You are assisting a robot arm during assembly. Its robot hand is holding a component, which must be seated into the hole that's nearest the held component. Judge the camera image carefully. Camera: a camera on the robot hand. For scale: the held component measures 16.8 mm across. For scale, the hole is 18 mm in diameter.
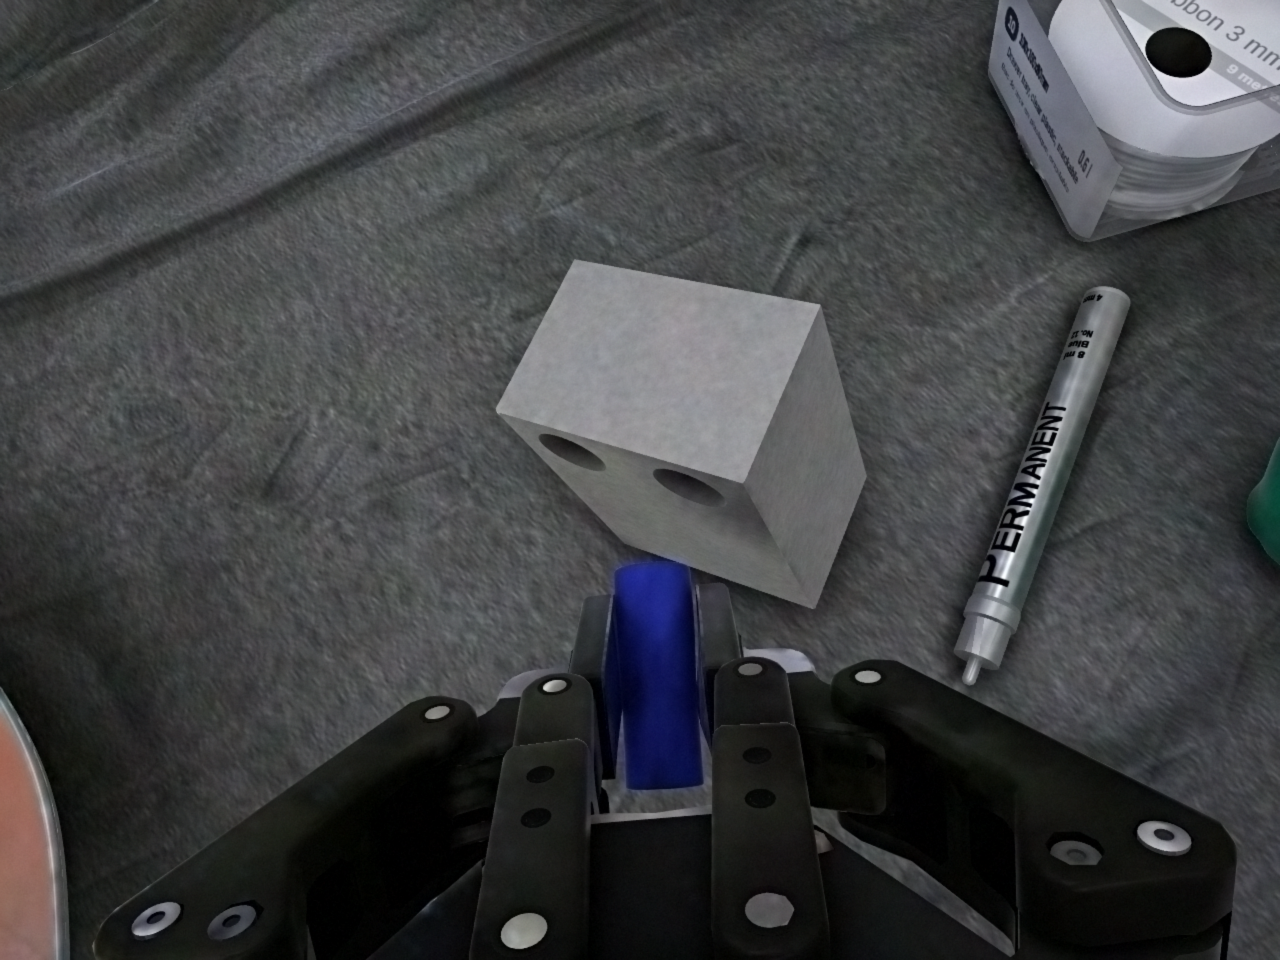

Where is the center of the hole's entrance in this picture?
x=689, y=488
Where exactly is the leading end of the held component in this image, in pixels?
x=651, y=568
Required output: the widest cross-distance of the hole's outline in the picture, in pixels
80 px
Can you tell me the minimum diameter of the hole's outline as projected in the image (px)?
22 px
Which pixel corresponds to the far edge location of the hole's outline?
x=684, y=498
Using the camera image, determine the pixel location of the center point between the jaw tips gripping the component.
x=655, y=634
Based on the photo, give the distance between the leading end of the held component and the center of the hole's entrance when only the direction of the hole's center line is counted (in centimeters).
2.00 cm
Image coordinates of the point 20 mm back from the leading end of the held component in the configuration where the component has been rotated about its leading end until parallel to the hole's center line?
x=613, y=653
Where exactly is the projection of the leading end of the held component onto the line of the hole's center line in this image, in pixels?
x=653, y=569
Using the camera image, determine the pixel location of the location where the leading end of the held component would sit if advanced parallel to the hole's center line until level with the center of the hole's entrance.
x=687, y=487
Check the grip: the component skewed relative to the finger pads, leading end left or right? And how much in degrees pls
right, 1.1°
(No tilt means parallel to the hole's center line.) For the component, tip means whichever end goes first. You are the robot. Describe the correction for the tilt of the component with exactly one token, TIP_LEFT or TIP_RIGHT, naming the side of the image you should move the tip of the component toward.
TIP_RIGHT
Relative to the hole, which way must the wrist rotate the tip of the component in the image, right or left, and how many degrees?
Right, 27.3 degrees
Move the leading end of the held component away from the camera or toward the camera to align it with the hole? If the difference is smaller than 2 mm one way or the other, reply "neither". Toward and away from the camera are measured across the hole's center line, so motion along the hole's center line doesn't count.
neither
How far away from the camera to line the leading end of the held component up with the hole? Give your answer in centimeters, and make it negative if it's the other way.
0.02
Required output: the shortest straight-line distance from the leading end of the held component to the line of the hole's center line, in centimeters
0.04 cm
